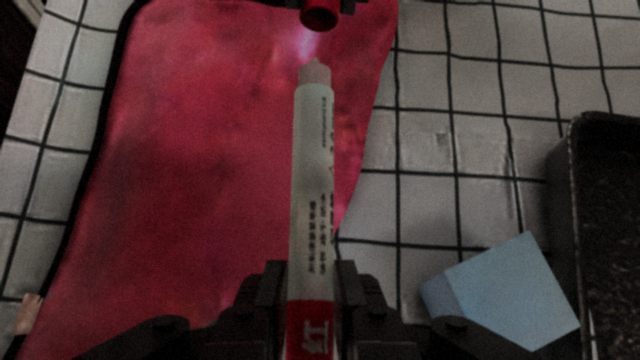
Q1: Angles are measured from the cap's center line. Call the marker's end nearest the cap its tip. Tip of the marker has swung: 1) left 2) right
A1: 1

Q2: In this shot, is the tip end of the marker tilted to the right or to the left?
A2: It's tilted to the left.

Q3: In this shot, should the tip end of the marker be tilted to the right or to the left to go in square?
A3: It should be tilted to the right.
